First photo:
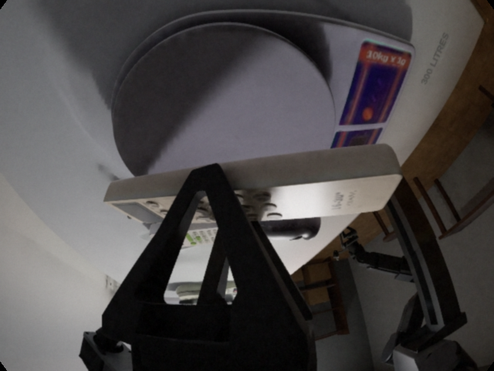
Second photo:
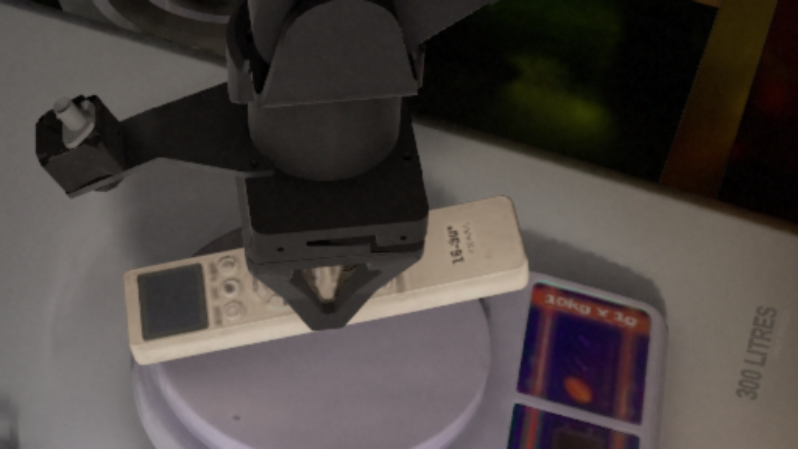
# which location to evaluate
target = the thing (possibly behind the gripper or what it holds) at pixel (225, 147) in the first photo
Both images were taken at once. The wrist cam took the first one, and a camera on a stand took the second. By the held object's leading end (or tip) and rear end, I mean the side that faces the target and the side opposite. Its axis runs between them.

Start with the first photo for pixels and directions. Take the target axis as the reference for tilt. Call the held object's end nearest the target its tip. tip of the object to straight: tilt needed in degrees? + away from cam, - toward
+10°
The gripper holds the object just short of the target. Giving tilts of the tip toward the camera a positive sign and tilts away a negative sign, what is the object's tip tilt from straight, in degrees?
+10°
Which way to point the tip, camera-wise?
Away from the camera.
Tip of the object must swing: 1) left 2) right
1
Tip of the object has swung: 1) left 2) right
2
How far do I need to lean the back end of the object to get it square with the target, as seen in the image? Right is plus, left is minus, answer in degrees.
10°
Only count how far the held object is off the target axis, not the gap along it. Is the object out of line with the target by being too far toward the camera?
No
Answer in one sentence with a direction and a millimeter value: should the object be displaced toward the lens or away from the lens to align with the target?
It should be displaced 1.6 mm toward the lens.
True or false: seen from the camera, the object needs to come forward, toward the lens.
True
